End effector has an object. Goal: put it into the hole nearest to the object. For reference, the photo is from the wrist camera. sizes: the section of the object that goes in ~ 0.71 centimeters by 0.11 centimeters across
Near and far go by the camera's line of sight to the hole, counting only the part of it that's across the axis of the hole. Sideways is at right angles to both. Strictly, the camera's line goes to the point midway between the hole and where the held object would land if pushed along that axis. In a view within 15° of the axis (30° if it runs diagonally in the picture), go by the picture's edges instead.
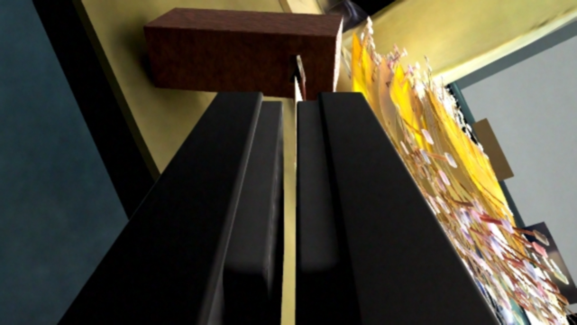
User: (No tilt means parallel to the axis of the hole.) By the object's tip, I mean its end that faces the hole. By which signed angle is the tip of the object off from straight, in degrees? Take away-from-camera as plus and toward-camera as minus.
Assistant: +4°
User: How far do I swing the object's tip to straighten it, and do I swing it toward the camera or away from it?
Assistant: 4°, toward the camera
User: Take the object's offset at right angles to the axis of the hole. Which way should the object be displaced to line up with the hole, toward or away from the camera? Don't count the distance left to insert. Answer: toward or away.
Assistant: away
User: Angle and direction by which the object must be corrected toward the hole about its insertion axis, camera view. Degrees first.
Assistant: 15° clockwise
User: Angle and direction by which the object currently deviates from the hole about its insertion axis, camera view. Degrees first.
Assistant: 15° counterclockwise
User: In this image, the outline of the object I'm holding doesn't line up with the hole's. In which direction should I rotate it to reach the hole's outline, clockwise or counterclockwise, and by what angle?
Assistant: Clockwise, 15°.
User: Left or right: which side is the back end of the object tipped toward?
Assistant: Right
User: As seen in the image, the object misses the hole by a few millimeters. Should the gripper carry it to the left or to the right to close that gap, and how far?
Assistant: To the left, 1.3 mm
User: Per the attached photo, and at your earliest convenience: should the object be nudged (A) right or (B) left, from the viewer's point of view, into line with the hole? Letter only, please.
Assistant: B
